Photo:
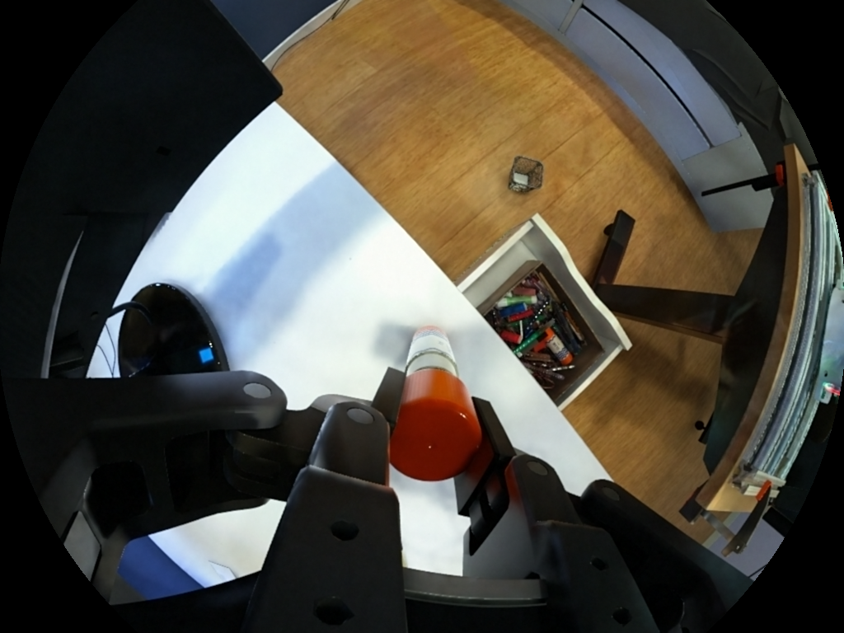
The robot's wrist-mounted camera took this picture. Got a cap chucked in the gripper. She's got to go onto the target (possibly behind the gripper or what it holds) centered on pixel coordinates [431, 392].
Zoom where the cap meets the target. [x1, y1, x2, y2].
[350, 310, 510, 470]
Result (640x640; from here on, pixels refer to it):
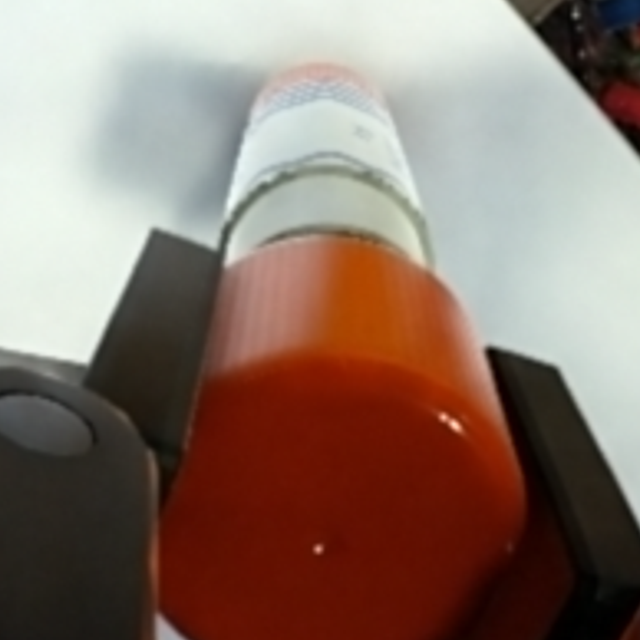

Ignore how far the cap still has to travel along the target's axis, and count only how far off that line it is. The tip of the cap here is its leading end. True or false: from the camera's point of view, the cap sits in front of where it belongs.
True

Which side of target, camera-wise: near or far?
Near.

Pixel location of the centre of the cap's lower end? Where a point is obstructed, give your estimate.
(323, 387)

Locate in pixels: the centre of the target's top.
(326, 329)

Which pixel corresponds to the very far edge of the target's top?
(329, 430)

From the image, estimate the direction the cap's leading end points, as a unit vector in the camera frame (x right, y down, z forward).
[0.02, -0.13, 0.99]

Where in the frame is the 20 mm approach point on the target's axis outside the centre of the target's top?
(329, 413)

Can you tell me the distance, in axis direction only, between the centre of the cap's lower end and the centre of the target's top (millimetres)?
24.1 mm

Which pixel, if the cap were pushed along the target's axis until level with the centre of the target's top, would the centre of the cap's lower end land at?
(321, 290)

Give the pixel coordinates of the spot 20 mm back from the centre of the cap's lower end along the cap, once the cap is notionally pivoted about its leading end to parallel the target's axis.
(326, 507)
